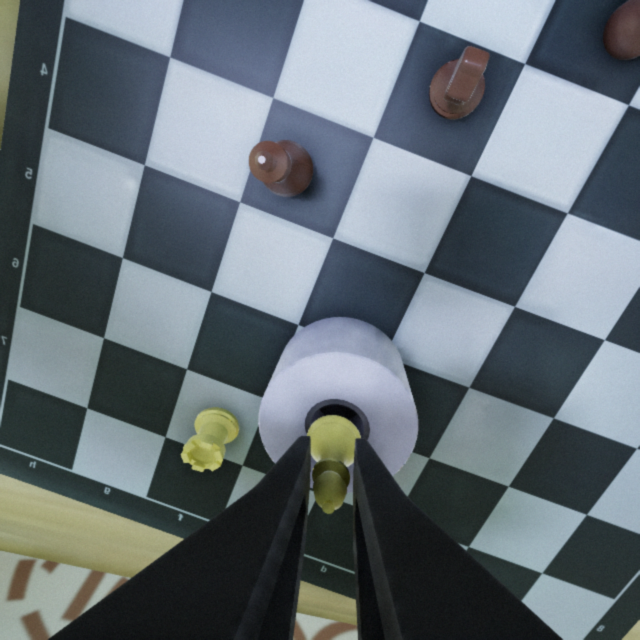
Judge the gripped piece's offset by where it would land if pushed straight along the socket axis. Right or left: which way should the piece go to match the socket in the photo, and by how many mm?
Right, 0.7 mm
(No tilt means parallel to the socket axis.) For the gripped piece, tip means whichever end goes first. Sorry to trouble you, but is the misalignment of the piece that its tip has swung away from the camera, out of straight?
Yes
